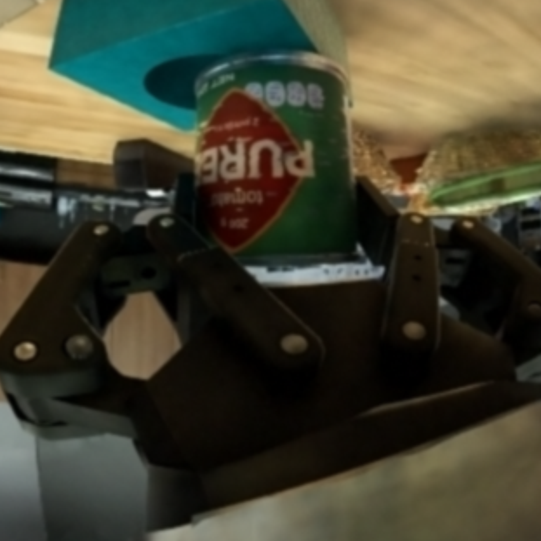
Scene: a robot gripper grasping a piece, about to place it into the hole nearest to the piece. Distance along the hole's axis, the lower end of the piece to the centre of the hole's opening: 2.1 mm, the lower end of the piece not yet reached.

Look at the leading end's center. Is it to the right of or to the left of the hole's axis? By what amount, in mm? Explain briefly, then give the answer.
Leading end at x=271, y=85, hole at x=217, y=88
Gap along the axis ≈ 2.1 mm
Pushed straight in, it lands at x=271, y=81
Its miss has a component of 53.7 px to the right
Scale that way ≈ 2.21 px/mm
Offset = 53.7 / 2.21 = 24.3 mm
=> 24.3 mm right
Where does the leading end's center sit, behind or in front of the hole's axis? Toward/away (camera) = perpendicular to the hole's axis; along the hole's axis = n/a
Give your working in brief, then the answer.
Leading end at x=271, y=85, hole at x=217, y=88
Gap along the axis ≈ 2.1 mm
Pushed straight in, it lands at x=271, y=81
Its miss has a component of 6.6 px toward the viewer
Scale that way ≈ 0.86 px/mm
Offset = 6.6 / 0.86 = 7.7 mm
=> in front
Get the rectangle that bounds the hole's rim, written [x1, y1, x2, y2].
[143, 54, 291, 112]
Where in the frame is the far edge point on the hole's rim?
x=221, y=112
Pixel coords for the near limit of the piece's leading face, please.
x=276, y=48
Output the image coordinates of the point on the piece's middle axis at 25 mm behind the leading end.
x=273, y=140
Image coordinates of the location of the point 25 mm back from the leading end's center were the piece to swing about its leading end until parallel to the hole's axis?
x=272, y=140
